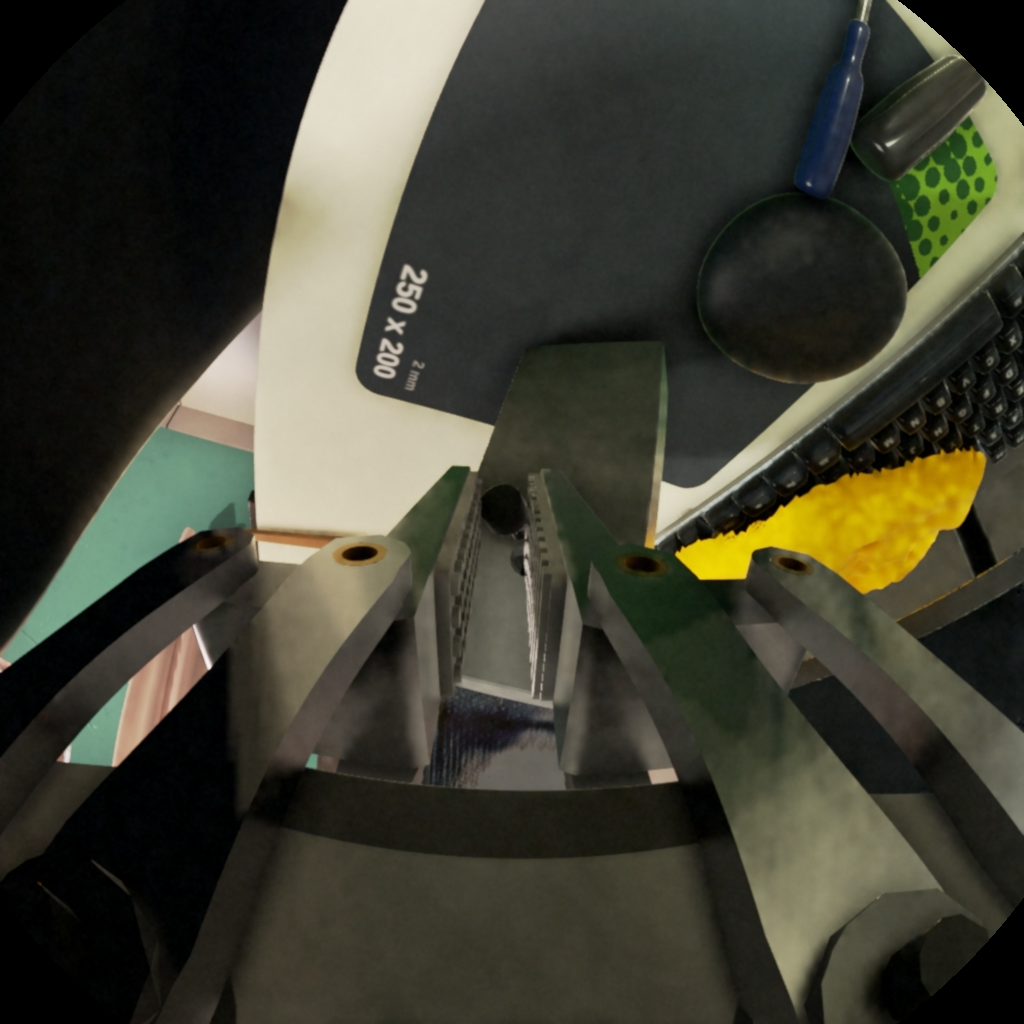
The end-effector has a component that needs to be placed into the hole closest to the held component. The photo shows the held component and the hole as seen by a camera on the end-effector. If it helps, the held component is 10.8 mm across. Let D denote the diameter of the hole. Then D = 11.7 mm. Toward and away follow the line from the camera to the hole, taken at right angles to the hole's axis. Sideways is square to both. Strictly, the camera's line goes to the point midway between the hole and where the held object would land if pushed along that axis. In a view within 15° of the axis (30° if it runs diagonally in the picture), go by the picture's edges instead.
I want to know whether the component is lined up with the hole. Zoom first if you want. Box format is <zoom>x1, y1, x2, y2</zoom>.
<zoom>450, 490, 560, 600</zoom>
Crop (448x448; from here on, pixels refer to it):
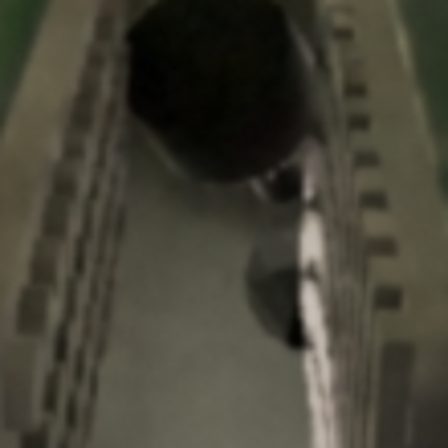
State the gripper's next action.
Move the component 4.8 mm to the near side. Then push it straight in.
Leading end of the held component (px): (284, 185)
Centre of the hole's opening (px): (331, 270)
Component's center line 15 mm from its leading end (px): (205, 57)
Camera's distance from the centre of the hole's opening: 11.7 cm
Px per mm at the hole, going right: 15.4
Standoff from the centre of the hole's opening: 4.1 mm
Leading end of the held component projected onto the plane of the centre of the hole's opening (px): (302, 215)
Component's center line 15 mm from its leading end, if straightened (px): (210, 58)
